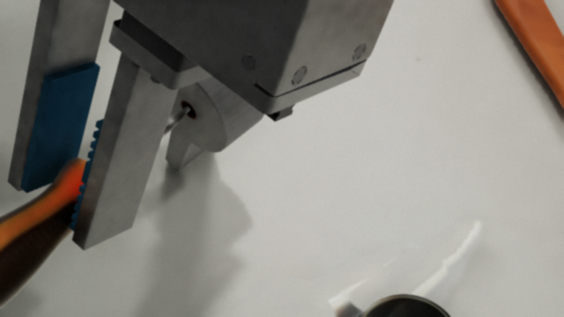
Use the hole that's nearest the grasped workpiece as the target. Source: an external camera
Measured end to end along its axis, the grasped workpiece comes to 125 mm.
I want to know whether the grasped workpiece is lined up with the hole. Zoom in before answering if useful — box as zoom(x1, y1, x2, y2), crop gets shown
zoom(110, 60, 210, 160)
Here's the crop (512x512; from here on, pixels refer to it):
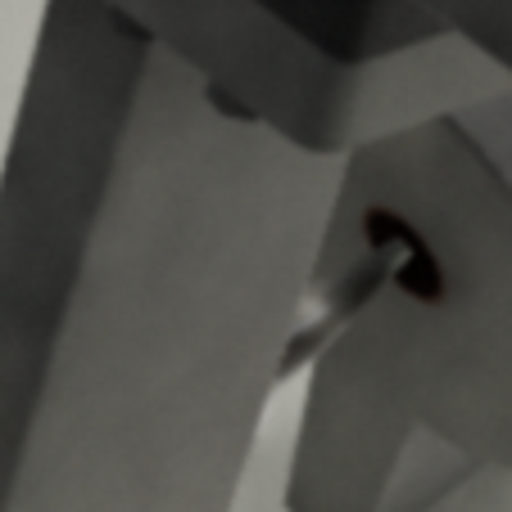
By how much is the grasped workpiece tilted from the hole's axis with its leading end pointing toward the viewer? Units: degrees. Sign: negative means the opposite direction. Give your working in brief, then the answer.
Leading end at x=402, y=247
10 mm back along its center line: x=299, y=328
If it were straight, that would be at x=297, y=325
The difference has a component of 0.5 px away from the viewer
At about 5.75 px/mm, that's 0.5 / 5.75 = 0.1 mm
Its back end leans asin(0.1 / 10) = 1° that way, so its leading end points toward the viewer
=> 1
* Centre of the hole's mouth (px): x=403, y=255
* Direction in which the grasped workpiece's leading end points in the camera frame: [0.67, -0.59, 0.45]
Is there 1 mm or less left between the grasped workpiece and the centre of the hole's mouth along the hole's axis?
Yes
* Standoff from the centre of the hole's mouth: 0.6 mm
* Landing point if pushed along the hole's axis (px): x=408, y=243
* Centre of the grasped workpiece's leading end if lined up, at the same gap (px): x=398, y=259
